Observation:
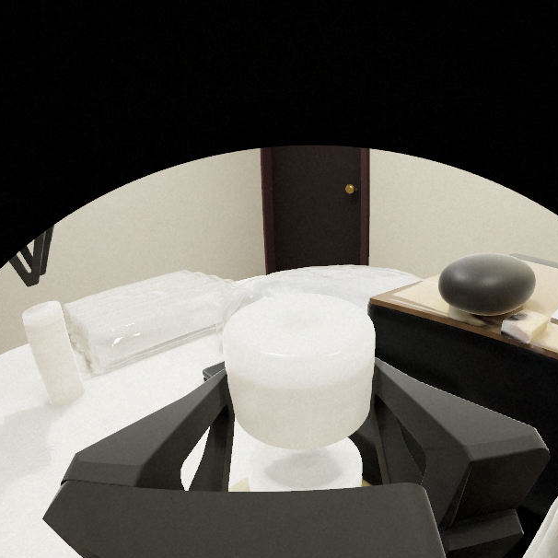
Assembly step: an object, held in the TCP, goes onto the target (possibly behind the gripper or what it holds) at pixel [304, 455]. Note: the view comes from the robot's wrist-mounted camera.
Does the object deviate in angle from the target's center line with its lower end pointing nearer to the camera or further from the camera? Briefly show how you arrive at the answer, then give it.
Lower end at (301, 398)
30 mm back along its center line: (298, 331)
If it were straight, that would be at (298, 327)
The difference has a component of 3.6 px nearer to the camera
At about 1.06 px/mm, that's 3.6 / 1.06 = 3.4 mm
Its top leans asin(3.4 / 30) = 7° that way, so its lower end points further from the camera
=> further
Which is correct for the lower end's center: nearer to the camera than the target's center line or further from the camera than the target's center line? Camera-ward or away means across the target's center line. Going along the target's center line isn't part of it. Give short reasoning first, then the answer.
Lower end at (301, 398), target at (304, 455)
Gap along the axis ≈ 32.6 mm
Pushed straight on, it lands at (304, 459)
Its miss has a component of 3.9 px nearer to the camera
Scale that way ≈ 1.5 px/mm
Offset = 3.9 / 1.5 = 2.6 mm
=> nearer
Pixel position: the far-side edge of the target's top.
(302, 422)
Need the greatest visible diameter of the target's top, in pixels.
109
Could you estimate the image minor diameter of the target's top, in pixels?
73
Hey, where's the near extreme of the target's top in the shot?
(306, 497)
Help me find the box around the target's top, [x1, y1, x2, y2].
[249, 423, 358, 496]
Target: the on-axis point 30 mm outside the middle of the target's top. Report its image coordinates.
(301, 400)
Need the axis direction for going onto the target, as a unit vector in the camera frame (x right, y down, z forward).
[0.02, 0.90, 0.44]
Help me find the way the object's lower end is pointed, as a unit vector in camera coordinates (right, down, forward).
[0.02, 0.84, 0.54]
